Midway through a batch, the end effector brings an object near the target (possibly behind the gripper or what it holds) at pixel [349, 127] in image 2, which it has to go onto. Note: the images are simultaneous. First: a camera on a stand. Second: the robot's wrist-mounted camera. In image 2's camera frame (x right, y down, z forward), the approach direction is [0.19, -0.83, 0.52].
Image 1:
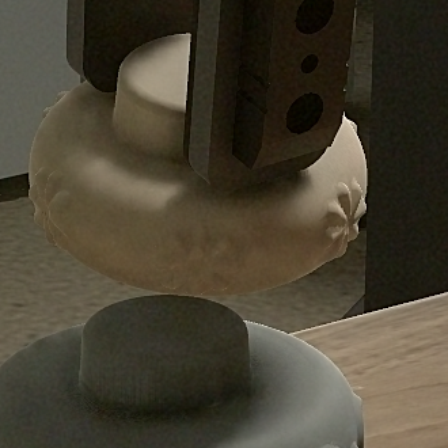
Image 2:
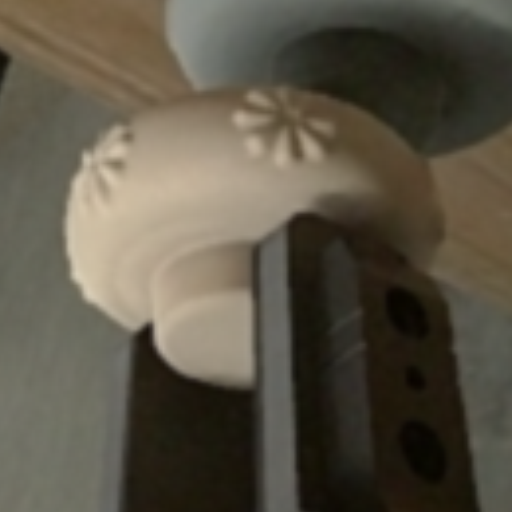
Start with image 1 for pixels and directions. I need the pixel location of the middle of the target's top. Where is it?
x=165, y=323
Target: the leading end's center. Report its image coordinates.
x=195, y=220
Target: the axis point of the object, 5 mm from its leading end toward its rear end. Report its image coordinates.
x=196, y=193
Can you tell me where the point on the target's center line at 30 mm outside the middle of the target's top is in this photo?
x=164, y=139
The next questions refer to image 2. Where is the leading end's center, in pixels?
x=250, y=184
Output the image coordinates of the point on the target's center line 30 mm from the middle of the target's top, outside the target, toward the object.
x=326, y=310
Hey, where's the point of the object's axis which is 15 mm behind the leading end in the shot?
x=251, y=272
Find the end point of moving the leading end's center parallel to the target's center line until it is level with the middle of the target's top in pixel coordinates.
x=262, y=116
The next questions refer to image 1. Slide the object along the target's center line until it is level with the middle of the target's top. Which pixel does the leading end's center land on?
x=194, y=291
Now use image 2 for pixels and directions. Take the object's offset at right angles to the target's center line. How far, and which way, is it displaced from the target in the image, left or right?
13.1 mm left
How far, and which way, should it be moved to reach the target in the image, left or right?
13.1 mm right
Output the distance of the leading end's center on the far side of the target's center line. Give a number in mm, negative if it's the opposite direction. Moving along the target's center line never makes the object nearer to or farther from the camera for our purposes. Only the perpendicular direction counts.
0.6
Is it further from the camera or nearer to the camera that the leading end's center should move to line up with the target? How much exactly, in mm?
0.6 mm nearer
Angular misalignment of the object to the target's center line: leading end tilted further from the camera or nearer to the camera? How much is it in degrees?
7 deg further
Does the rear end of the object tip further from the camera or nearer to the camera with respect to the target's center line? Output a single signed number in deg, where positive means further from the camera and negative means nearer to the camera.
-7
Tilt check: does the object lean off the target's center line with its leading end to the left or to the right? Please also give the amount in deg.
9 deg left
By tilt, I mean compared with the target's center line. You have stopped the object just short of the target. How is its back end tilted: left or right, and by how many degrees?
Right, 9°
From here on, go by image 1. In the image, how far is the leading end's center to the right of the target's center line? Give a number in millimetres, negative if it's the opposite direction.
4.6
